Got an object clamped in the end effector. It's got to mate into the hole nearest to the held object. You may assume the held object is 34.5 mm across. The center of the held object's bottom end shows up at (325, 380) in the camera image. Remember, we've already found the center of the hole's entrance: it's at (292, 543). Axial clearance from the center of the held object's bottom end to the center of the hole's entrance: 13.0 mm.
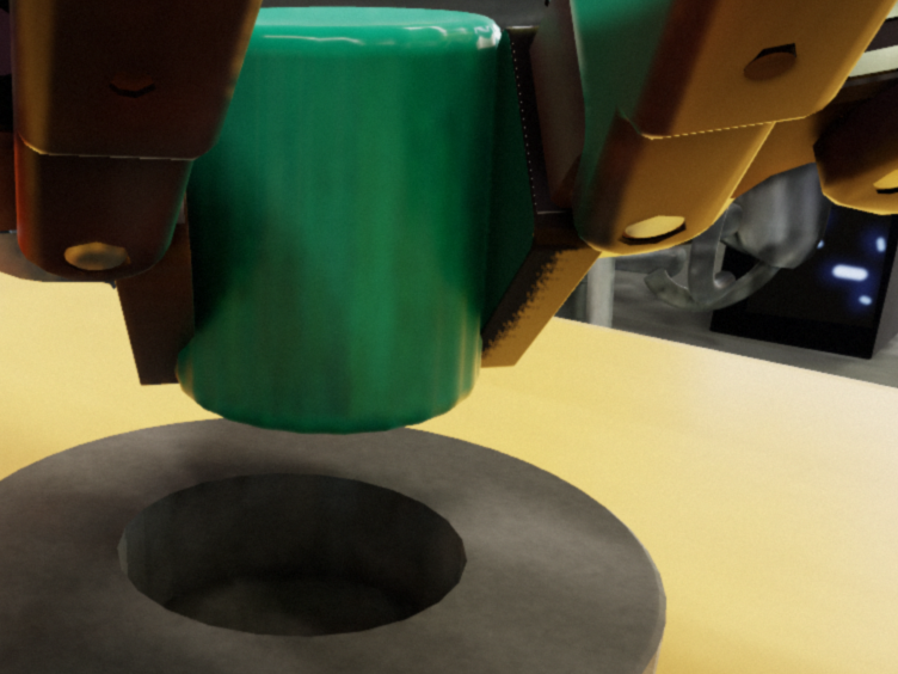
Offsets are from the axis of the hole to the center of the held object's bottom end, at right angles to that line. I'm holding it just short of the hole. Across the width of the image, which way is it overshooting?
To the right.

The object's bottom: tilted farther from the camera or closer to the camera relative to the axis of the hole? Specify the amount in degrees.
Farther, 1.4 deg

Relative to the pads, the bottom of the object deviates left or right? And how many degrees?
Left, 1.7 deg

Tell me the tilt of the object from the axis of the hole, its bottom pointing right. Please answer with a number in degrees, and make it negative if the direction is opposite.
+1.1

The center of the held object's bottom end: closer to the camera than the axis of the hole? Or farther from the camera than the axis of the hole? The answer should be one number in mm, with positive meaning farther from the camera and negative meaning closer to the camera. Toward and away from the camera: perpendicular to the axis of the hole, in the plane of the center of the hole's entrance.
+15.8

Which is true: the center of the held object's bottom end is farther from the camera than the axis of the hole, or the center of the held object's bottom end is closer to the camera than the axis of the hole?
Farther
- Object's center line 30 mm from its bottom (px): (331, 104)
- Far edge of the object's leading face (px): (325, 333)
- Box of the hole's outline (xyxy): [117, 472, 467, 636]
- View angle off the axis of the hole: 62.4 deg
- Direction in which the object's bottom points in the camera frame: [0.00, 0.88, 0.47]
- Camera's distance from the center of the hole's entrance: 12.0 cm
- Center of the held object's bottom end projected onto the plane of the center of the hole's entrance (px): (322, 483)
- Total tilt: 1.8 deg
